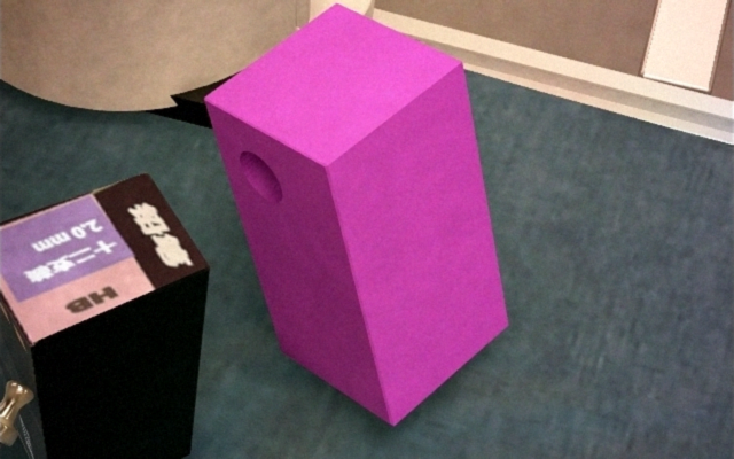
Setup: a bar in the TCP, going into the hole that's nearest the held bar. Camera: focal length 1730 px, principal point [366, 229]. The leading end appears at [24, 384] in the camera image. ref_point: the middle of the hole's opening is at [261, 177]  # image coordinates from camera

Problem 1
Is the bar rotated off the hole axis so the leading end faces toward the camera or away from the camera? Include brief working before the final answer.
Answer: If it were straight, the bar would be seen about 77° from end-on
It's seen about 87° from end-on
Its back end leans 87 - 77 = 10° away from the camera, so its leading end points toward the camera
Answer: toward

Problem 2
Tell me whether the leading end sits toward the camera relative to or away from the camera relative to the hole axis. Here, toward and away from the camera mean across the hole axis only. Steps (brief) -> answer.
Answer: Leading end at [24, 384], hole at [261, 177]
Gap along the axis ≈ 90.6 mm
Pushed straight in, it lands at [270, 196]
Its miss has a component of 4.1 px away from the camera
Scale that way ≈ 1.38 px/mm
Offset = 4.1 / 1.38 = 3.0 mm
Answer: away

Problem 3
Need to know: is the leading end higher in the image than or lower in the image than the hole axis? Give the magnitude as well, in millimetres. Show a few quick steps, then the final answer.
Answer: Leading end at [24, 384], hole at [261, 177]
Gap along the axis ≈ 90.6 mm
Pushed straight in, it lands at [270, 196]
Its miss has a component of 20.8 px down in the image
Scale that way ≈ 3.46 px/mm
Offset = 20.8 / 3.46 = 6.0 mm
Answer: 6.0 mm lower

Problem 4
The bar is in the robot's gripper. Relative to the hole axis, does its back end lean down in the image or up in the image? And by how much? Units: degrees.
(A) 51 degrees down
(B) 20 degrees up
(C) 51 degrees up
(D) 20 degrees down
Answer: D

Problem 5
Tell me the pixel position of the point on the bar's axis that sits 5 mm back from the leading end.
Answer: [13, 400]

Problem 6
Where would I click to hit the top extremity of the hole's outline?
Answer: [242, 152]

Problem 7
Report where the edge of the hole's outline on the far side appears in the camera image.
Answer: [251, 184]

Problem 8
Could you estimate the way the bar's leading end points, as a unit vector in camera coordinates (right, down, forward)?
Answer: [0.51, -0.83, 0.23]

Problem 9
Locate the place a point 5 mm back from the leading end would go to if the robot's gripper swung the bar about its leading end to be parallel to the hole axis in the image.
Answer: [9, 396]
